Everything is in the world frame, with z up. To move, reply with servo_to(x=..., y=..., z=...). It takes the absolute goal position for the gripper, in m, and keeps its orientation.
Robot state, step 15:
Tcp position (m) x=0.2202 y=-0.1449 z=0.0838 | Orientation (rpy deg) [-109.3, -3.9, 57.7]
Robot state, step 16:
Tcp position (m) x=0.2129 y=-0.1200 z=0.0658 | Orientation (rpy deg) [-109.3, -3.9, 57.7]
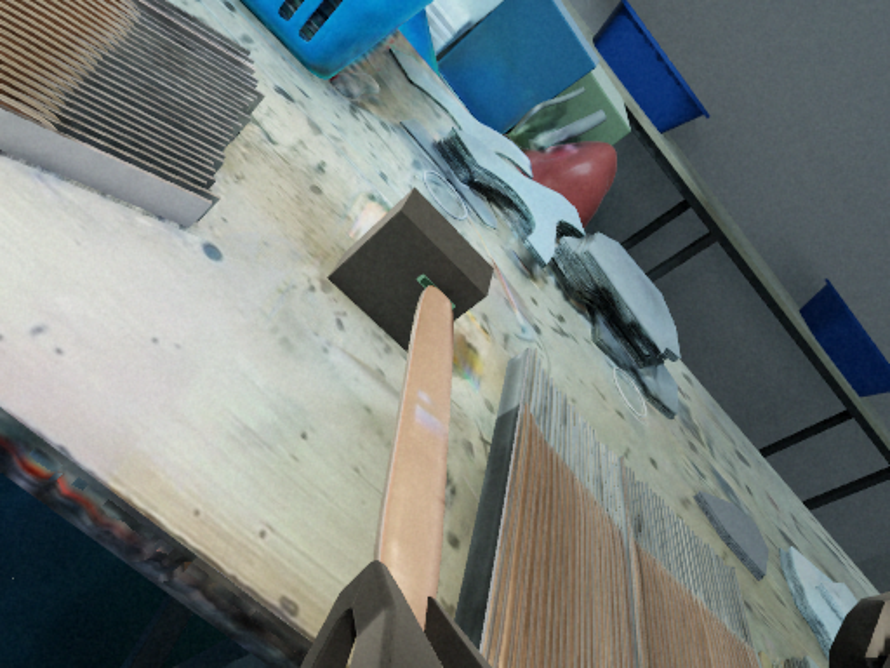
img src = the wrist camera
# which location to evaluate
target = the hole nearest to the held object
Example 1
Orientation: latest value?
[-109.3, -3.9, 57.7]
